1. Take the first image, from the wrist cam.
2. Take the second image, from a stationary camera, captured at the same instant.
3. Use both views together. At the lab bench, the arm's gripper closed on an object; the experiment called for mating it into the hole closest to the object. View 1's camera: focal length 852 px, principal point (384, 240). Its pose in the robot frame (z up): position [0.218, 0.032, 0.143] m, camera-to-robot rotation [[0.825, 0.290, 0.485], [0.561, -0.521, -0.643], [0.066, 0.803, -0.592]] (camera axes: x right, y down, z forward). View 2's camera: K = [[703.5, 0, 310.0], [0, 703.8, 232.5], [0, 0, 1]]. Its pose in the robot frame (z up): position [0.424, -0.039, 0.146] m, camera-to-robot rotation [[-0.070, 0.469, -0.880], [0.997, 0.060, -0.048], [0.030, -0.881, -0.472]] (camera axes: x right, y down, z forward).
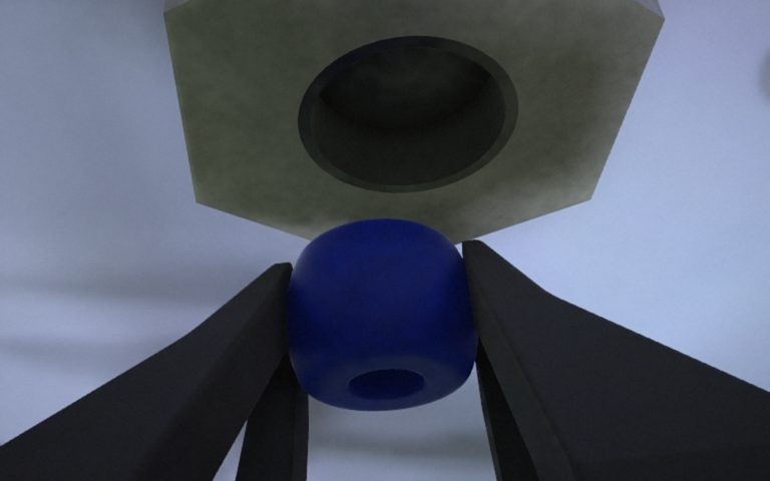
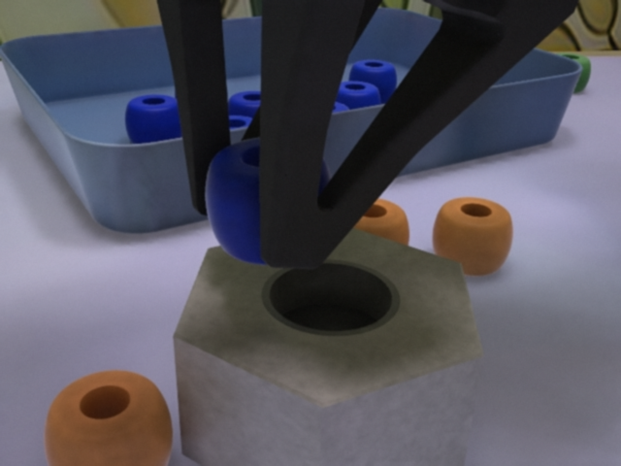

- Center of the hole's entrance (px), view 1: (408, 122)
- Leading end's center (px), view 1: (377, 256)
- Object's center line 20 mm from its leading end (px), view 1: (386, 377)
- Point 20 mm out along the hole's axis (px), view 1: (420, 225)
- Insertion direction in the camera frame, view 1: [-0.07, -0.80, 0.59]
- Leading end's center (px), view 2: (273, 239)
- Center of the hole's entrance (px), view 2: (330, 294)
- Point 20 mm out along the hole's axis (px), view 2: (334, 221)
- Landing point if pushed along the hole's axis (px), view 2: (272, 296)
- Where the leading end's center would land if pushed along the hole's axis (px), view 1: (371, 179)

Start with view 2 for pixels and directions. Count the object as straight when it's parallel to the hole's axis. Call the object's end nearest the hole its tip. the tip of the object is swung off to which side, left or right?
right

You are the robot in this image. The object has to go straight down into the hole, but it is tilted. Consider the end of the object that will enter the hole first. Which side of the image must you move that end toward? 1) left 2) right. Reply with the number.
1

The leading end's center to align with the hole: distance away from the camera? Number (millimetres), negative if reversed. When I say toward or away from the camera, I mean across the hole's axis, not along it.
1.5

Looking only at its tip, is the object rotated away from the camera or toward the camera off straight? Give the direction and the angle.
Away from the camera, 2.5°

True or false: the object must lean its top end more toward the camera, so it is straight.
False
